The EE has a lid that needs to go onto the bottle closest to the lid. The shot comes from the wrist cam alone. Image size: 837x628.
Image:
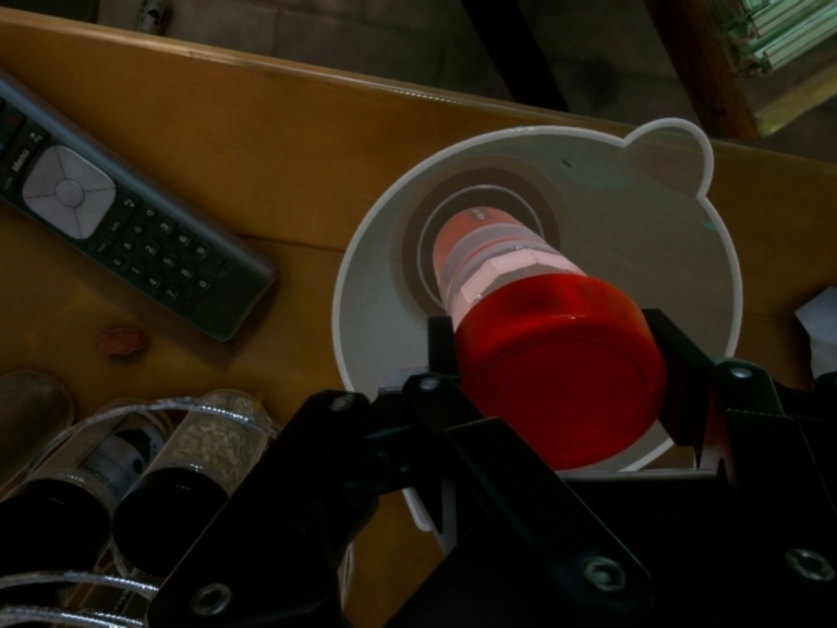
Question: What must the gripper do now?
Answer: Swing the lid's back end 4° right and 18° toward the top of the picture, pivoting on its leading end. Then push it straight on.
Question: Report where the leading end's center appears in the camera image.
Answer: (547, 355)
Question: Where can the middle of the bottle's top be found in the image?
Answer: (535, 336)
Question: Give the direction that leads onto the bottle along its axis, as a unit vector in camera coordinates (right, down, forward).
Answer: [-0.04, -0.30, 0.95]
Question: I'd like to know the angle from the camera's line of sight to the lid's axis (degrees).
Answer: 41°
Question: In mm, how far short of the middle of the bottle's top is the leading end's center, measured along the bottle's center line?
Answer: 16 mm
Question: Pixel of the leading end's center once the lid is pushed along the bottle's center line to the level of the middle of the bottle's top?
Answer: (534, 336)
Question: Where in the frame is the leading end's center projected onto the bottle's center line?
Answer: (549, 355)
